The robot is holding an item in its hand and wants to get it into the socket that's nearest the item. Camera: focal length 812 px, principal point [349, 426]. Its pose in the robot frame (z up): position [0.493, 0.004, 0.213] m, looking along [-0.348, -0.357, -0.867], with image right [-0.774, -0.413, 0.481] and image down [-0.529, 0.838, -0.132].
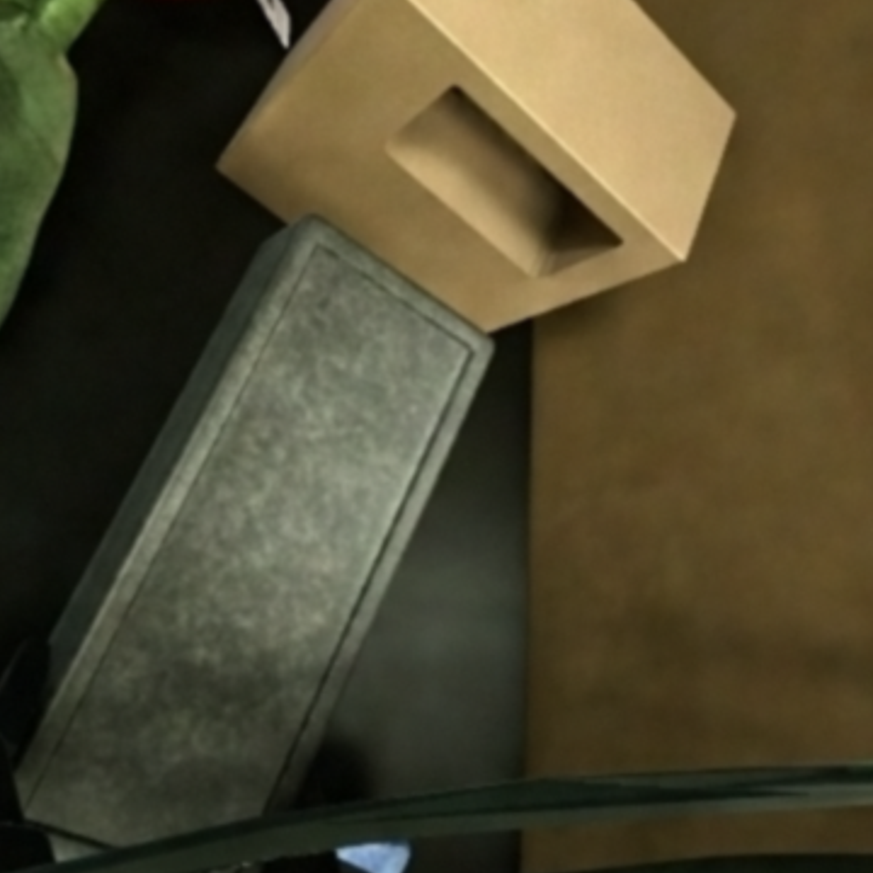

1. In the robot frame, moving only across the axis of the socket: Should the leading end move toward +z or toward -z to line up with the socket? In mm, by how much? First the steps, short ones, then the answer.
Move to the right ≈ 15.5 mm, along [-0.93, 0.00, 0.37]
Move away from the viewer ≈ -4.3 mm, along [-0.37, 0.00, -0.93]
z: 15.5 × 0.37 + -4.3 × -0.93 = 9.7 mm
Answer: +z, 9.7 mm

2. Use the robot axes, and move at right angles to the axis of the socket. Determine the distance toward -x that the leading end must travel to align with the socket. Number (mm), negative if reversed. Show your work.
Move to the right ≈ 15.5 mm, along [-0.93, 0.00, 0.37]
Move away from the viewer ≈ -4.3 mm, along [-0.37, 0.00, -0.93]
x: 15.5 × -0.93 + -4.3 × -0.37 = -12.8 mm
Answer: +12.8

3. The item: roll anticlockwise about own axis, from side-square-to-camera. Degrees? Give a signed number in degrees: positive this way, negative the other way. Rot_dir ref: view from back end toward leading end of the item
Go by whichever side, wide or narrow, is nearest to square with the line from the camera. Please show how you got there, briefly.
Across its leading end, its midline runs from [286, 223] to [464, 346]
Square to the camera, that would run from [277, 237] to [481, 338]
So it's rolled about 20° clockwise
Answer: -20

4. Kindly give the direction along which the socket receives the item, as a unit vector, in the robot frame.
[0.00, -1.00, 0.00]

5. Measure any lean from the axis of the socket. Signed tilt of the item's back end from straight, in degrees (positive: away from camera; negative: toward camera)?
+8°

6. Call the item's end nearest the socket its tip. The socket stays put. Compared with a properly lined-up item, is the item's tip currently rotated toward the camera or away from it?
The tip is rotated 8° toward the camera.

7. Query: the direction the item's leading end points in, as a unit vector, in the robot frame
[0.06, -0.99, 0.12]

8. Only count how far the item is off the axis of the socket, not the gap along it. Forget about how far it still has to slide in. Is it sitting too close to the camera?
No

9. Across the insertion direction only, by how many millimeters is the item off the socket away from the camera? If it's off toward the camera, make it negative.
+4.3 mm
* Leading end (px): [379, 288]
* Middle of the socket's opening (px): [500, 193]
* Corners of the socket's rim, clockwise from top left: [378, 146], [455, 83], [626, 243], [535, 281]
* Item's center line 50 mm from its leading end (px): [284, 484]
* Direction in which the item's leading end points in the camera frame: [0.42, -0.88, 0.23]
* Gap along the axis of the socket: 35.1 mm
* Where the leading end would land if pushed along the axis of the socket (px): [437, 176]
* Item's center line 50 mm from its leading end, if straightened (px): [283, 476]
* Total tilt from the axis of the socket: 8°
